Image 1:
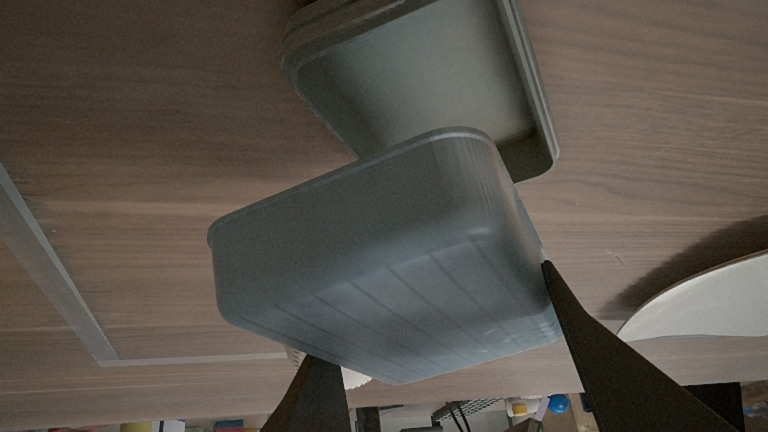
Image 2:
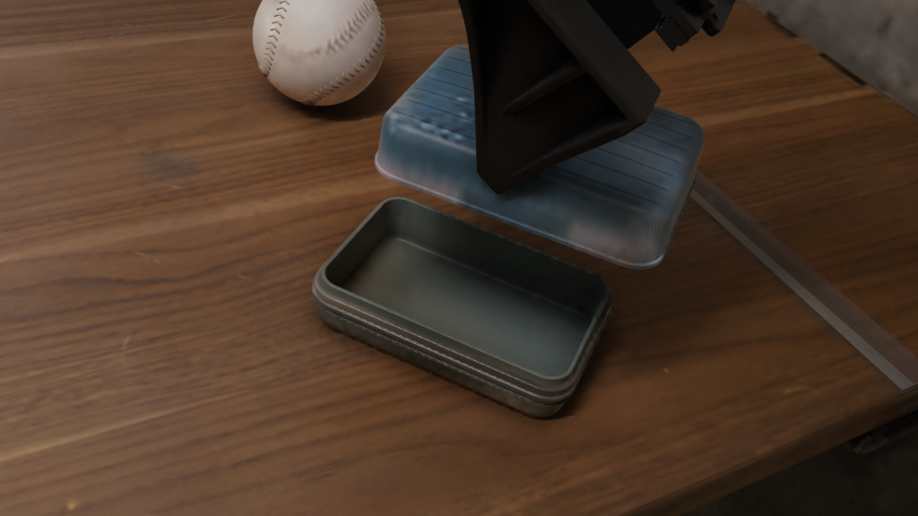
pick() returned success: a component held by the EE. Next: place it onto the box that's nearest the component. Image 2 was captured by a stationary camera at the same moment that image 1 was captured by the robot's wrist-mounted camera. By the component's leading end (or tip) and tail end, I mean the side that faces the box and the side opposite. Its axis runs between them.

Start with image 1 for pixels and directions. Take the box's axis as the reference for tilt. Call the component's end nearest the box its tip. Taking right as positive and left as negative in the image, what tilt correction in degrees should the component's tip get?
3°
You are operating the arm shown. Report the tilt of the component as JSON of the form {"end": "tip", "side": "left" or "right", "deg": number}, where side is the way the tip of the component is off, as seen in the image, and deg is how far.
{"end": "tip", "side": "left", "deg": 3}
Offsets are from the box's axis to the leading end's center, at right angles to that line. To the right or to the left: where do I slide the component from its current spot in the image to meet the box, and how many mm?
To the right, 19 mm
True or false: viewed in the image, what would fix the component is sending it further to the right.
True
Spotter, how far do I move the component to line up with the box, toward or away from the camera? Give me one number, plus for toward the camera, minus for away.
-10 mm
